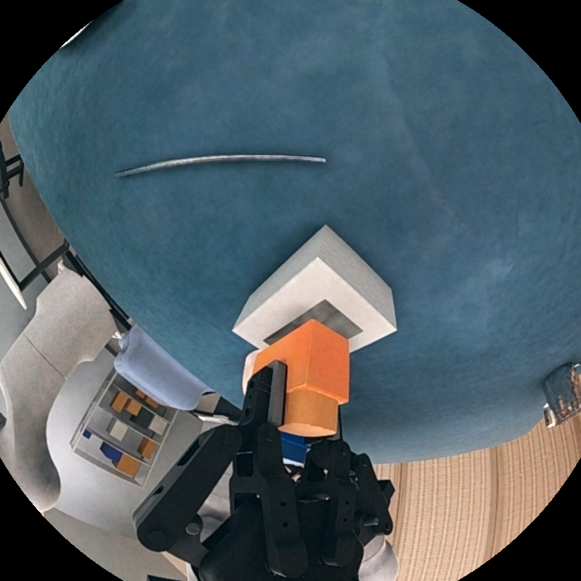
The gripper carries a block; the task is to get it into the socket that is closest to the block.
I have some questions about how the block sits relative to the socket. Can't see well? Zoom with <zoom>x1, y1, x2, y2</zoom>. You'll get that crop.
<zoom>160, 220, 410, 470</zoom>
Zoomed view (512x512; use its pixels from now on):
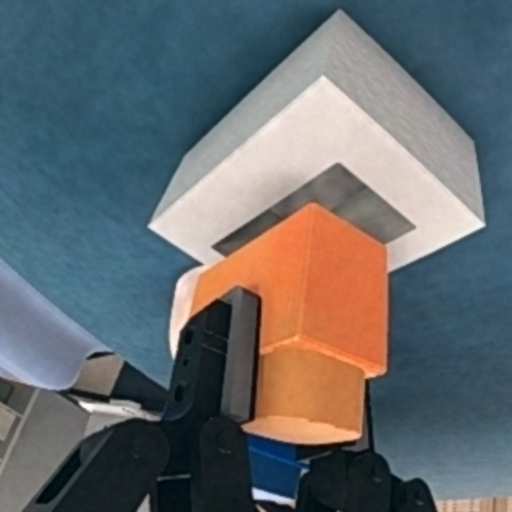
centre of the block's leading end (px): (285, 264)
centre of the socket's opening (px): (305, 239)
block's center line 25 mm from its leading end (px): (274, 334)
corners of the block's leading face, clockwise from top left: (198, 275), (312, 201), (388, 247), (265, 307)
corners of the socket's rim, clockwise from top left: (209, 246), (338, 161), (417, 227), (281, 293)
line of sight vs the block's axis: 59°
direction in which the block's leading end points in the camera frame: [0.14, -0.69, 0.71]
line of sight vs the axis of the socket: 52°
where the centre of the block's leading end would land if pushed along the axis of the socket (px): (290, 241)
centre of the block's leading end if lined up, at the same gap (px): (299, 263)

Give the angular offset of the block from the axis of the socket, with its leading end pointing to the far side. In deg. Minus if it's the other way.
-3

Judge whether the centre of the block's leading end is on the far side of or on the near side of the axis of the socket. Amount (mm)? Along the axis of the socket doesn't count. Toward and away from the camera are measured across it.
far side, 3 mm

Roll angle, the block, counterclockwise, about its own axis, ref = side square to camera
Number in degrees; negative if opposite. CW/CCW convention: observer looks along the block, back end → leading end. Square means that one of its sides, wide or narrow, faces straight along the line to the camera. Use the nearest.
-35

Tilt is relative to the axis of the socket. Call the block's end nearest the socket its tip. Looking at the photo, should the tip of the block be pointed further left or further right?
It should be pointed further right.

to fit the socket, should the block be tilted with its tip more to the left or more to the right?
right
